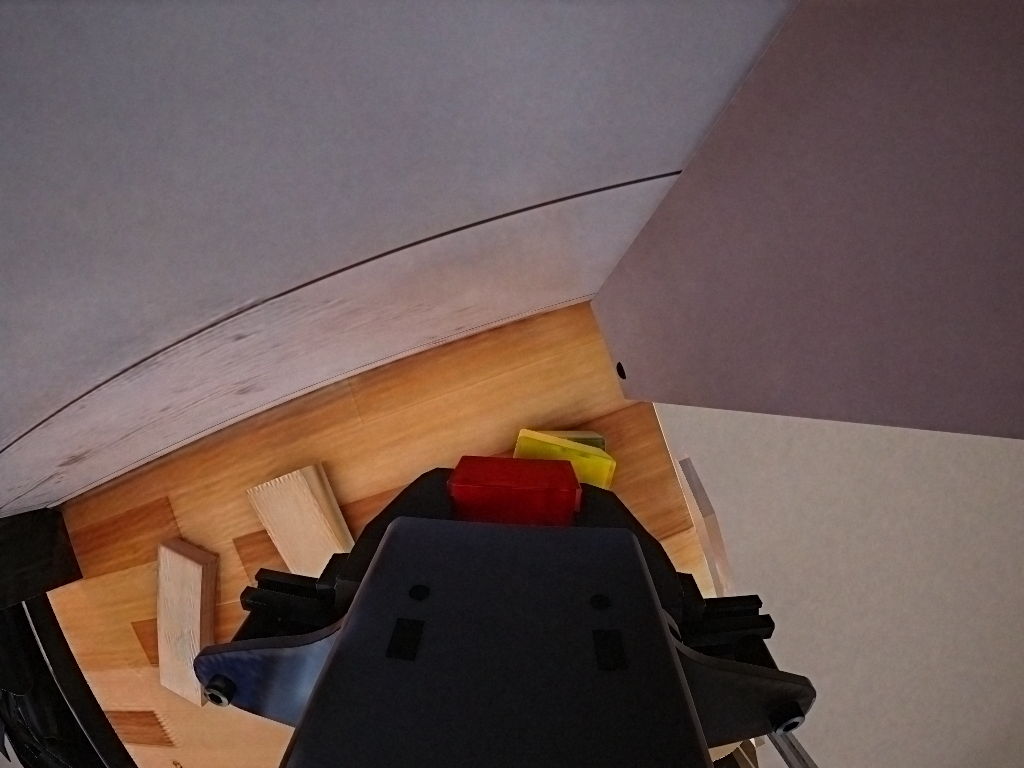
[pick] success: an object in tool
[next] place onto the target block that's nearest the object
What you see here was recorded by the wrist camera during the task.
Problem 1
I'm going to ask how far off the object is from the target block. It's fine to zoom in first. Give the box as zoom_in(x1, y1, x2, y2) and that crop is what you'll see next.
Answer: zoom_in(330, 370, 630, 670)
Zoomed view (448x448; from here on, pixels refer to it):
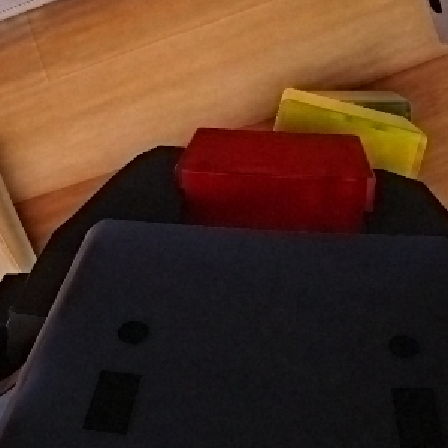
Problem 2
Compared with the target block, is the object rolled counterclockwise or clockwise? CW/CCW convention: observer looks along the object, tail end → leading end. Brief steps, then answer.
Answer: Across its leading end, its midline runs from (194, 199) to (354, 207)
Matched to the target block, that would run from (196, 184) to (351, 223)
So it's rolled about 12° counterclockwise
=> counterclockwise
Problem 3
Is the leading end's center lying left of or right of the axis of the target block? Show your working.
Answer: Leading end at (274, 204), target block at (336, 190)
Gap along the axis ≈ 3.9 mm
Pushed straight on, it lands at (275, 199)
Its miss has a component of 61.7 px left
Scale that way ≈ 5.3 px/mm
Offset = 61.7 / 5.3 = 11.6 mm
=> left
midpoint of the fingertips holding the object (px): (273, 220)
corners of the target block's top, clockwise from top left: (282, 97), (430, 135), (387, 277), (243, 241)
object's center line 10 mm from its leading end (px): (273, 222)
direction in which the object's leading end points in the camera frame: [0.02, -0.07, 1.00]
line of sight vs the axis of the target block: 13°
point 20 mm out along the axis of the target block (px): (343, 216)
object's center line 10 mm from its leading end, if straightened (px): (272, 218)
